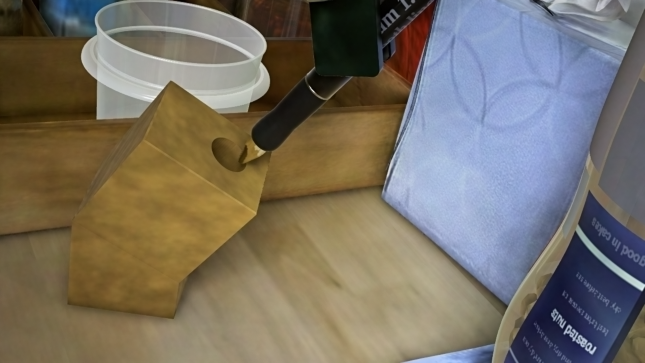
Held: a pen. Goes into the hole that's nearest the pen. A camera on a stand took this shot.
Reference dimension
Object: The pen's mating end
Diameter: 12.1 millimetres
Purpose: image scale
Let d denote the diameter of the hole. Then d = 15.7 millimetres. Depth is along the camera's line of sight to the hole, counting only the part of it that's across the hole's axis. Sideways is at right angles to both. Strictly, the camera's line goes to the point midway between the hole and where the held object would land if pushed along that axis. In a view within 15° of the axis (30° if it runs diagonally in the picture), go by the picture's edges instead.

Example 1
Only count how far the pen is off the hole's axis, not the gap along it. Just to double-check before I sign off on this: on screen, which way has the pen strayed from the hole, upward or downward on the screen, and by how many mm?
Downward, 5 mm
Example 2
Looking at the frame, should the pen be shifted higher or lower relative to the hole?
Higher
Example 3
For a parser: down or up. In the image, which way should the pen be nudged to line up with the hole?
up
